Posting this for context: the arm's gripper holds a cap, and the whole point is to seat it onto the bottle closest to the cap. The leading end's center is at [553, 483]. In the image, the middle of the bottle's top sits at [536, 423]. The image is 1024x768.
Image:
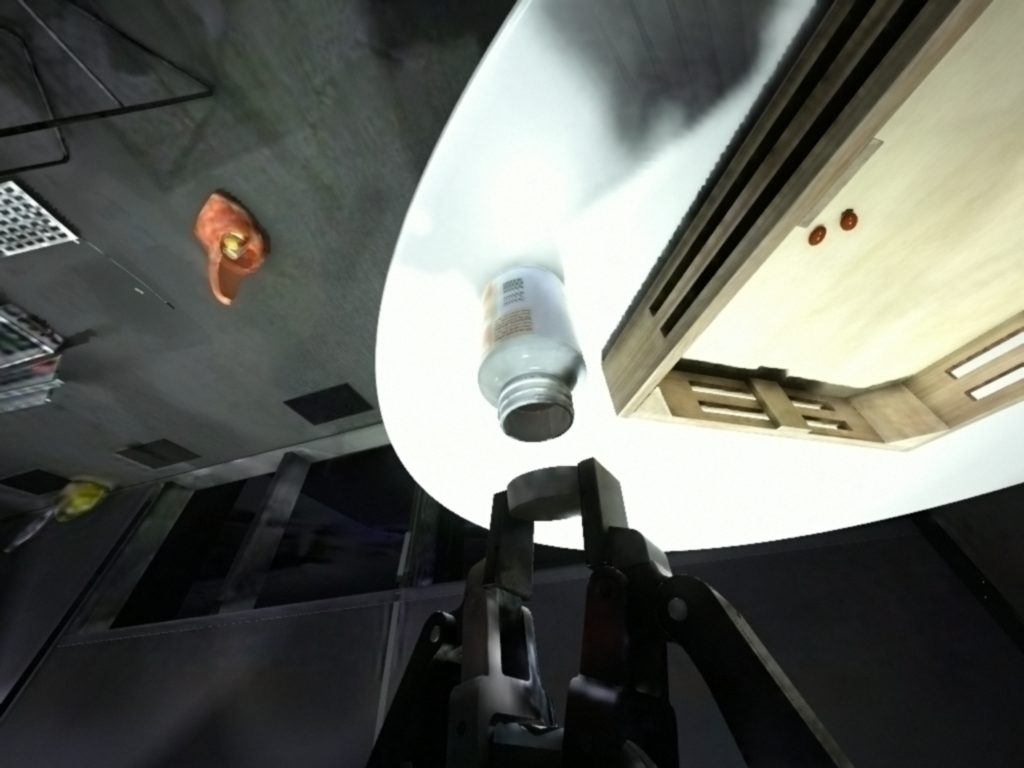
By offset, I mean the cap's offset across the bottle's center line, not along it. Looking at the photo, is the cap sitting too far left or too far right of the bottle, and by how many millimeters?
Too far right, 4.3 mm

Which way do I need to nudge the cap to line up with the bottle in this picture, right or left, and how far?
Left, 4.3 mm

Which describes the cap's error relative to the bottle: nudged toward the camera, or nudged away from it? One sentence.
It's nudged away from the camera.

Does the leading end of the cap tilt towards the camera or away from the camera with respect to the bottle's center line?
towards

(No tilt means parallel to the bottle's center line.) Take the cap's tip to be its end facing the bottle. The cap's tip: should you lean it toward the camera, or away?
away

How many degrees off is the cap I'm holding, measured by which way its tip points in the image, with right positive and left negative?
-2°

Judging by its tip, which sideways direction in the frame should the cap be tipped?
Right

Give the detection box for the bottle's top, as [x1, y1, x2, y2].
[499, 400, 574, 442]

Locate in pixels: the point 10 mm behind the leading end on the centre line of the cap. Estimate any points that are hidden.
[557, 507]

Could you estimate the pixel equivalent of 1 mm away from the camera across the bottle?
1.2

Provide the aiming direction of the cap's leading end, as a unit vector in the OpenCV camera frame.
[-0.09, -0.81, 0.57]

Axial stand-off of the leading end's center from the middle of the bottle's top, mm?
26.8 mm

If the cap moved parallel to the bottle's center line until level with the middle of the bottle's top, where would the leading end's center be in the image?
[546, 430]
